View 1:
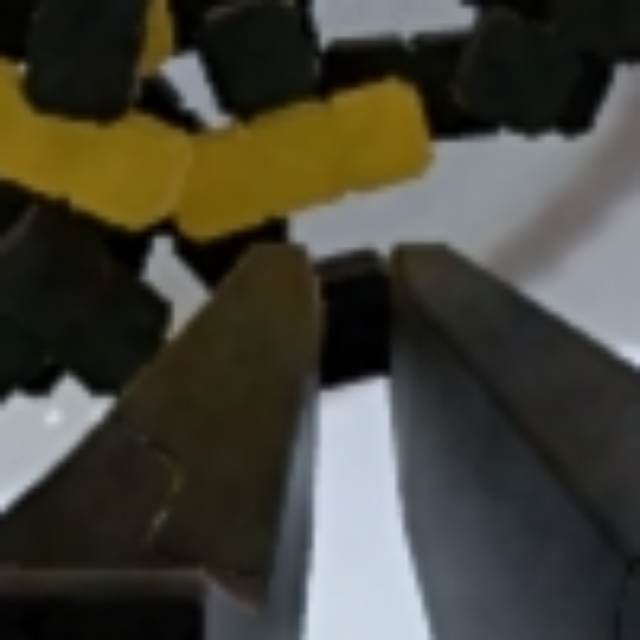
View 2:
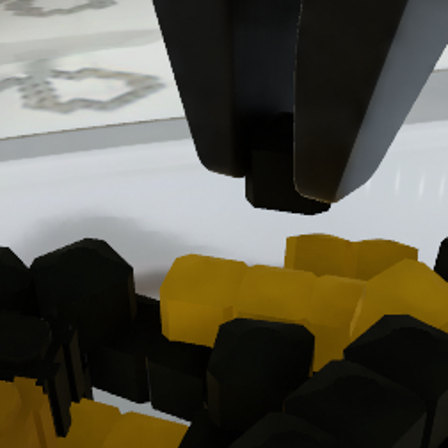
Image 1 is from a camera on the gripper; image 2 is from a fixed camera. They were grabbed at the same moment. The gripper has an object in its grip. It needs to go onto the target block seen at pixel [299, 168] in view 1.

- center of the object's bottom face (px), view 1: (344, 305)
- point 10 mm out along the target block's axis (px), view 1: (301, 199)
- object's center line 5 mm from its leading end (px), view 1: (350, 324)
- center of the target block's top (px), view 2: (275, 282)
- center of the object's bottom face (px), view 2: (294, 189)
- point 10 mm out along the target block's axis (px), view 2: (278, 190)
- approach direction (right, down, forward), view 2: [-0.09, 0.79, 0.61]
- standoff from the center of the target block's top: 3.5 mm
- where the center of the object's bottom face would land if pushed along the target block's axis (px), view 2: (293, 218)
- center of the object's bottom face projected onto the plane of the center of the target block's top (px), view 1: (342, 291)

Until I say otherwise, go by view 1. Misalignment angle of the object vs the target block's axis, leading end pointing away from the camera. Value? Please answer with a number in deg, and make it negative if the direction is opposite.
1

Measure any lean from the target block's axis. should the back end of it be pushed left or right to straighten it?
left

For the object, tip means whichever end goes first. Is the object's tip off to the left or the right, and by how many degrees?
The left, 3°

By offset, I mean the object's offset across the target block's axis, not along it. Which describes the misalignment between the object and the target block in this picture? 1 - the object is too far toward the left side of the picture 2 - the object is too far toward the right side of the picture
2

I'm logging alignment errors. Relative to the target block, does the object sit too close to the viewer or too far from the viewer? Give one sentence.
It sits too far from the viewer.

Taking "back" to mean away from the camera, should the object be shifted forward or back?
forward

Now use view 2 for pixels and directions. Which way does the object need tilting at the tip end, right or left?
Left

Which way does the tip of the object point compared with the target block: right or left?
Right

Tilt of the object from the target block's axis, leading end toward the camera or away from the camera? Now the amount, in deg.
0 degrees
